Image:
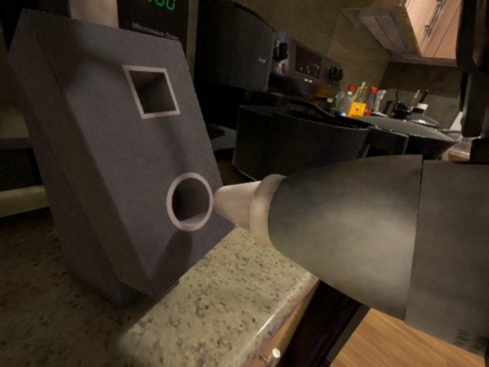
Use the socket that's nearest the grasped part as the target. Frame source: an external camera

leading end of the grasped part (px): (221, 200)
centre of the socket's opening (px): (192, 201)
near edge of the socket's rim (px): (171, 201)
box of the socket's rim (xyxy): [171, 177, 209, 225]
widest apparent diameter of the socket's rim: 48 px
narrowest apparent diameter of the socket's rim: 38 px
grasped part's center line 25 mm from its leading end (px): (252, 206)
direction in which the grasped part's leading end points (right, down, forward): [-0.76, -0.09, 0.64]
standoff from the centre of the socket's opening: 2.4 cm
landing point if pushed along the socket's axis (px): (195, 200)

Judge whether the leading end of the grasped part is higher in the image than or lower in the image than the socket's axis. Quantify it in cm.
0.1 cm higher

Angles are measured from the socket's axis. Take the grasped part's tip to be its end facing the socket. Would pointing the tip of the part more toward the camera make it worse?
No

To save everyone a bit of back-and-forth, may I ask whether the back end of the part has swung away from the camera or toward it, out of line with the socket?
Toward

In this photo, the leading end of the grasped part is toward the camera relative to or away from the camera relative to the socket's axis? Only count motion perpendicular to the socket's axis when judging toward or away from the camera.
away

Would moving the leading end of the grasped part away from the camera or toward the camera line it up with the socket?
toward
